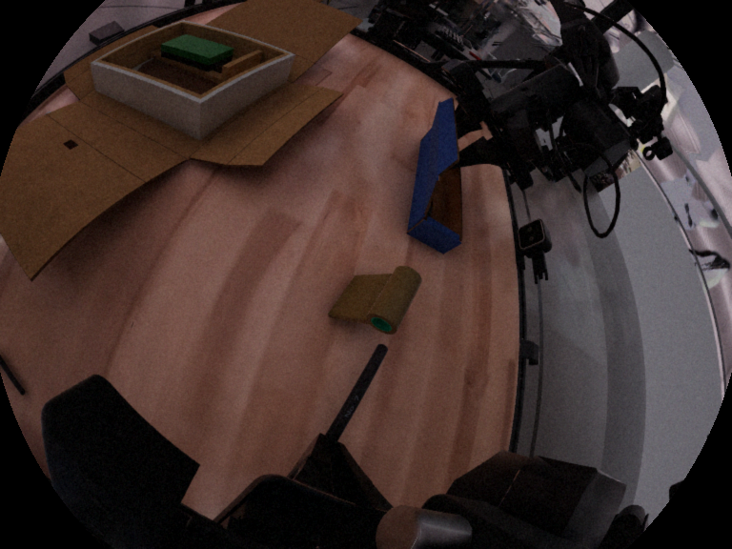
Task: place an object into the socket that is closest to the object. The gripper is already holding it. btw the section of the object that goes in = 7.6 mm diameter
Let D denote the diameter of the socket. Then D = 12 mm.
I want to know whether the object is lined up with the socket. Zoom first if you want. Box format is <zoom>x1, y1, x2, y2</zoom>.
<zoom>340, 290, 440, 390</zoom>
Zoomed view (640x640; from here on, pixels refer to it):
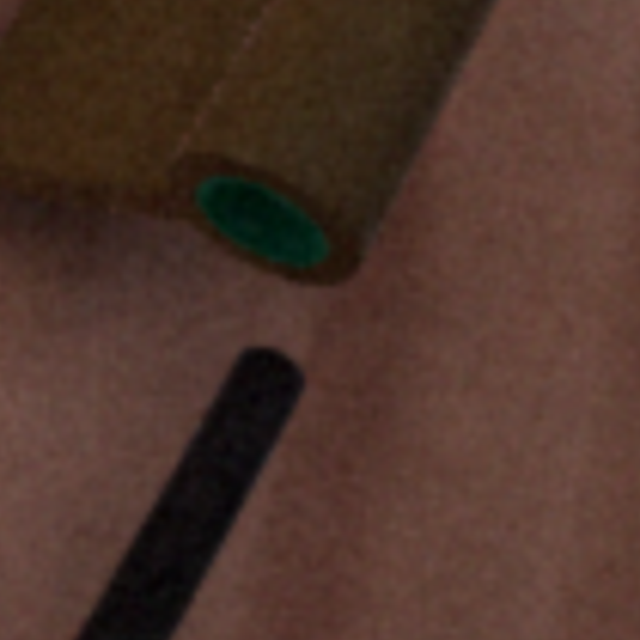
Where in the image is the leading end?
(280, 354)
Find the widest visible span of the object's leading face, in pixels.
72 px
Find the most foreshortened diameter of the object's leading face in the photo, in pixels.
21 px
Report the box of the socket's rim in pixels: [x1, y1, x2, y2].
[204, 181, 319, 261]
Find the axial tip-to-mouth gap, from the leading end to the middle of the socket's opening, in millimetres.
8.1 mm
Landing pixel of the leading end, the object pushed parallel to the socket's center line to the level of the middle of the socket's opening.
(318, 285)
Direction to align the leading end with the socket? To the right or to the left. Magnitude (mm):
left, 7.6 mm
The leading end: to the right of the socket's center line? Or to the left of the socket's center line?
right
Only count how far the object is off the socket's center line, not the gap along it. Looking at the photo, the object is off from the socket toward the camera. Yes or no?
No
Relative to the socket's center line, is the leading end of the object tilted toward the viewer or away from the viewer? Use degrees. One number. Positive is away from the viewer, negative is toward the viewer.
-4
